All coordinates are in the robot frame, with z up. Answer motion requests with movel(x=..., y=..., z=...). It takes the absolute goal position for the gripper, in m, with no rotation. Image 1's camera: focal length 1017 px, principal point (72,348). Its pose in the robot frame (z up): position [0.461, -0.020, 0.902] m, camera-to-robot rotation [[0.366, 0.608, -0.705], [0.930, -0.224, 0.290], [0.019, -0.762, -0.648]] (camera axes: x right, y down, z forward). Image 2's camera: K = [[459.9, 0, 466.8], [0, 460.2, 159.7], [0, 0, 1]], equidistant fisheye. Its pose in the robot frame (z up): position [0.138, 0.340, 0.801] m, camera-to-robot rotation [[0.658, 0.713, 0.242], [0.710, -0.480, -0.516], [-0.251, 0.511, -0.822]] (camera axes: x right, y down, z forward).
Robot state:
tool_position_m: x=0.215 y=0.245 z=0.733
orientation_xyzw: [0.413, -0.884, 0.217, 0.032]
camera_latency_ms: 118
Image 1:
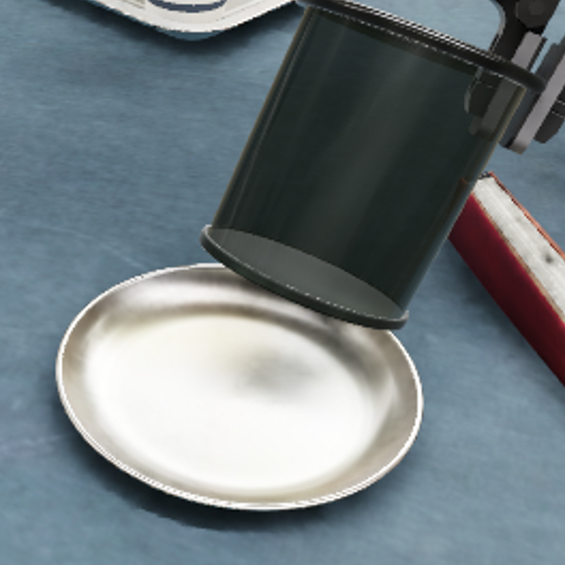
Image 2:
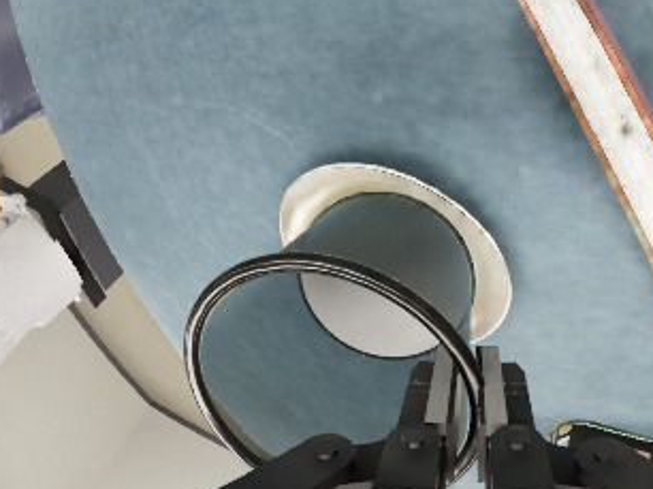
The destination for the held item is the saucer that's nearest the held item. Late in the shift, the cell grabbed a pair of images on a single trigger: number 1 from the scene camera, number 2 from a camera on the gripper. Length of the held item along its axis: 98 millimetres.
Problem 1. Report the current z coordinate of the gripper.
0.733 m
